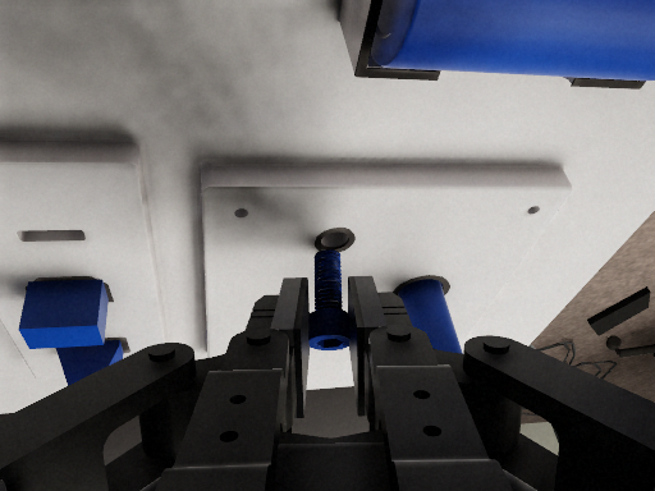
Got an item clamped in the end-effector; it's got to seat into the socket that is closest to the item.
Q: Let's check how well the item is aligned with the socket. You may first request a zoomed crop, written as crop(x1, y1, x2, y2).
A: crop(230, 220, 380, 370)
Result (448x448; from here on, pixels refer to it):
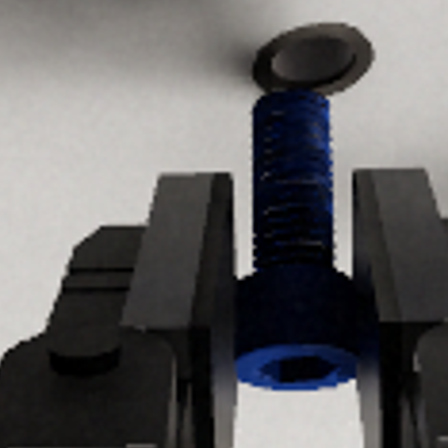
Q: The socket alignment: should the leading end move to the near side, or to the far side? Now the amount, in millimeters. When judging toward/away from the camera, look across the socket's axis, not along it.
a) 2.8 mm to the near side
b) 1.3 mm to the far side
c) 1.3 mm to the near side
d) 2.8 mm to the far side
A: c
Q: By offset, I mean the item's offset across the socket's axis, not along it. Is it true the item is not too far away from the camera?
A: No
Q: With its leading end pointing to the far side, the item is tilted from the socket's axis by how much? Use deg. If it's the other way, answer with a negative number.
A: -5
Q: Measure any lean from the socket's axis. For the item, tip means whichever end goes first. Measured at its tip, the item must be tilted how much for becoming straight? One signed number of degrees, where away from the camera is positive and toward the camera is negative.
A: +5°
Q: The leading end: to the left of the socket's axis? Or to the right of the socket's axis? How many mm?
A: Left, 3.1 mm
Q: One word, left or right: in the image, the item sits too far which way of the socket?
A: left
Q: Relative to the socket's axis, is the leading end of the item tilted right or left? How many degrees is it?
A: Right, 8 degrees
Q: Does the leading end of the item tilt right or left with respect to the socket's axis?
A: Right
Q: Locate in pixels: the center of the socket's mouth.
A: (313, 62)
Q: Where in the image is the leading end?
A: (290, 105)
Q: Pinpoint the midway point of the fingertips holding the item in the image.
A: (294, 297)
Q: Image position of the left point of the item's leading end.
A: (250, 107)
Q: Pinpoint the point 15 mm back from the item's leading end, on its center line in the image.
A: (294, 239)
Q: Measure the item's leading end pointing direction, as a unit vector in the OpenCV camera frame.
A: [-0.02, -0.86, 0.51]
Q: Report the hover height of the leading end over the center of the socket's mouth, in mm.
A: 3.8 mm
